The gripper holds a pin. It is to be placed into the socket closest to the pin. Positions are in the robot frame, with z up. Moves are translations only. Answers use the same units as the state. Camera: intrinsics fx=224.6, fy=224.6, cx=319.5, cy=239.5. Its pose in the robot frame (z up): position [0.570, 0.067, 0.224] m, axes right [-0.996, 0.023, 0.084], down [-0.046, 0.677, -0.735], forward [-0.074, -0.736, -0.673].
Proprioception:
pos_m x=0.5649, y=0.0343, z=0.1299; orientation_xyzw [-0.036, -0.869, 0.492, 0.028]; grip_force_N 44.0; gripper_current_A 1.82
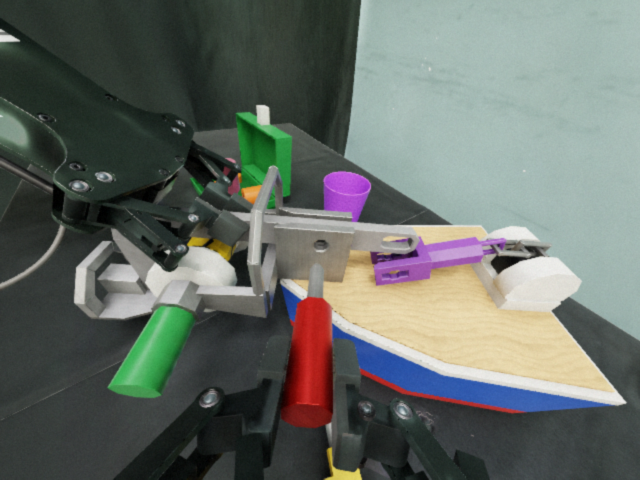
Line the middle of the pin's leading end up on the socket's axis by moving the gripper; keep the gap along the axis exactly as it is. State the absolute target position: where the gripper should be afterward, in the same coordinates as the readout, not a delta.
x=0.5630, y=0.0344, z=0.1299
